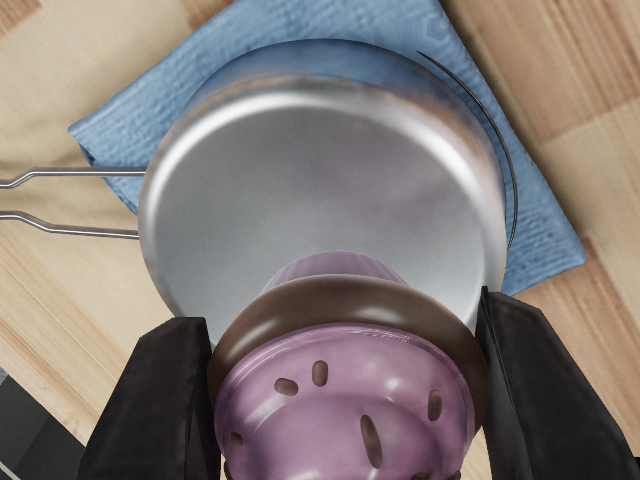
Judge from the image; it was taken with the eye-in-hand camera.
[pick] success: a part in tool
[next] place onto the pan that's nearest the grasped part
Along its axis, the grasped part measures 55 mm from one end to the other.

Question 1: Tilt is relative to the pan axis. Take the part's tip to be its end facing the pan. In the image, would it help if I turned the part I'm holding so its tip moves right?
Yes
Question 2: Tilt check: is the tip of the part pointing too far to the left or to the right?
left
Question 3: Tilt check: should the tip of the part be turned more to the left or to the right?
right
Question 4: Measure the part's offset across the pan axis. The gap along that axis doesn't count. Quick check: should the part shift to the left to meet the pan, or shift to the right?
It should shift to the left.
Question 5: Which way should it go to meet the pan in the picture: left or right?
Left
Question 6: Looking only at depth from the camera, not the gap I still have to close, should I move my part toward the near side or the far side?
Toward the far side.
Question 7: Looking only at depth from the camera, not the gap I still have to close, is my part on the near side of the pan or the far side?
It's on the near side.
